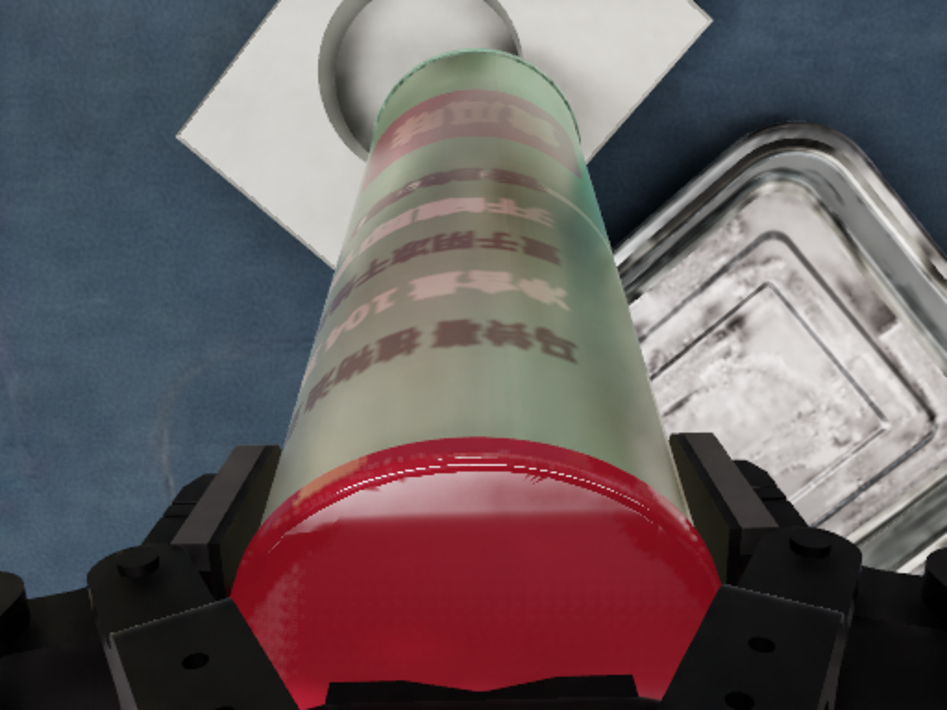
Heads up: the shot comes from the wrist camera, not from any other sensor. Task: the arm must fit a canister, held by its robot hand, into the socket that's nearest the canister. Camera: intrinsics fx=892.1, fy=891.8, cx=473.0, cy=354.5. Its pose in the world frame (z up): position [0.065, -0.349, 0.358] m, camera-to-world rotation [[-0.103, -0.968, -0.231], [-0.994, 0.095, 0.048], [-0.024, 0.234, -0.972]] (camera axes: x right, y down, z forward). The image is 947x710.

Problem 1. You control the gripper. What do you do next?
Tilt the canister's rear end 19° up in the image, pivoting on its leading end. Shift the canister 18.6 mm left and 25.8 mm up in the image. Then guide it straight in.
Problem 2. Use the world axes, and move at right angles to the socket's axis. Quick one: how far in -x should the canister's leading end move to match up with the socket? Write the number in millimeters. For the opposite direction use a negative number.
-27.6
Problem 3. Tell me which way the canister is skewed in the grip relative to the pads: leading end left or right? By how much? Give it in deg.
right, 1°
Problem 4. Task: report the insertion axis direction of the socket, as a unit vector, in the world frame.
[0.00, 0.00, -1.00]
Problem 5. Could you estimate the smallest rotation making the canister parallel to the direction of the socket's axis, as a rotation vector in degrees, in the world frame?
[1, 19, 0]
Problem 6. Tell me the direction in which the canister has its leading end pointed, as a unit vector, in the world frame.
[0.32, -0.01, -0.95]
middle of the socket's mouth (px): (420, 74)
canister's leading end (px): (475, 154)
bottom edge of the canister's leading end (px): (475, 249)
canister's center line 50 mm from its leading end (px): (476, 216)
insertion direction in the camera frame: [0.02, -0.23, 0.97]
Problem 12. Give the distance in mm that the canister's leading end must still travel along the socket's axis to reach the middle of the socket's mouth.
Unclear when looking along the axis: roughly 0 to 18 mm. A side view would settle it.
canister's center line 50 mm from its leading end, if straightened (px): (471, 157)
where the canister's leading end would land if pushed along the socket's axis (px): (476, 154)
